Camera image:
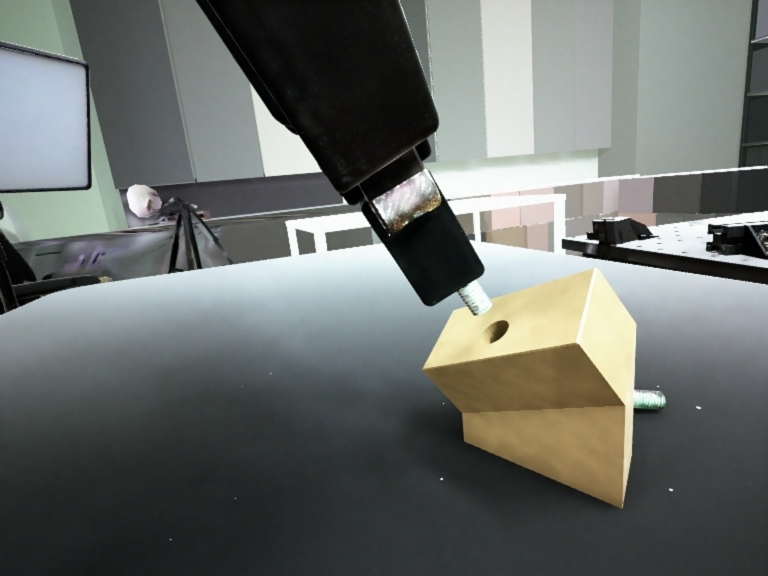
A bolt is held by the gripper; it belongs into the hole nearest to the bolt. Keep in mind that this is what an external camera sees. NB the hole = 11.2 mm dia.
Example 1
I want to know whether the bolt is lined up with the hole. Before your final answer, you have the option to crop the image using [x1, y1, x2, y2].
[440, 280, 550, 390]
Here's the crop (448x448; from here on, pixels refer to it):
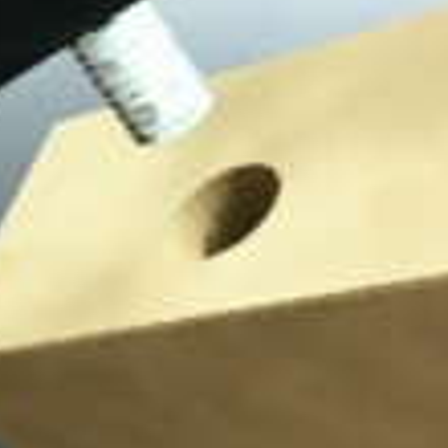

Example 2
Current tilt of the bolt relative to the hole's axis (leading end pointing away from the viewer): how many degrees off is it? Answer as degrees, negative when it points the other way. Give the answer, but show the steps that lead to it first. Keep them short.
Leading end at (172, 115)
10 mm back along its center line: (106, 21)
If it were straight, that would be at (100, 28)
The difference has a component of 1.9 px away from the viewer
At about 4.87 px/mm, that's 1.9 / 4.87 = 0.4 mm
Its back end leans asin(0.4 / 10) = 2° that way, so its leading end points toward the viewer
Answer: -2

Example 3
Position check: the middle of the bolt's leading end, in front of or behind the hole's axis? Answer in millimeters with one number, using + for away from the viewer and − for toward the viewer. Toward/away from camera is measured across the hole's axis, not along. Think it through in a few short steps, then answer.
Leading end at (172, 115), hole at (221, 212)
Gap along the axis ≈ 9.6 mm
Pushed straight in, it lands at (238, 196)
Its miss has a component of 2.6 px away from the viewer
Scale that way ≈ 6.17 px/mm
Offset = 2.6 / 6.17 = 0.4 mm
Answer: +0.4

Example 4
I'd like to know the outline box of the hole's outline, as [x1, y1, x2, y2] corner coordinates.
[164, 163, 280, 262]

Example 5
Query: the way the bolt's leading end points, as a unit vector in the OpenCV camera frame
[0.59, 0.77, 0.25]

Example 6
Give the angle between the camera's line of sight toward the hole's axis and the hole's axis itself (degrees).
60°

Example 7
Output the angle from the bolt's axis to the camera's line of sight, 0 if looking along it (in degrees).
66°

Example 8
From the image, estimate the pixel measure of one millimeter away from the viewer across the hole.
6.2

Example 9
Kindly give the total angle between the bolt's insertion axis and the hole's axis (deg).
5°
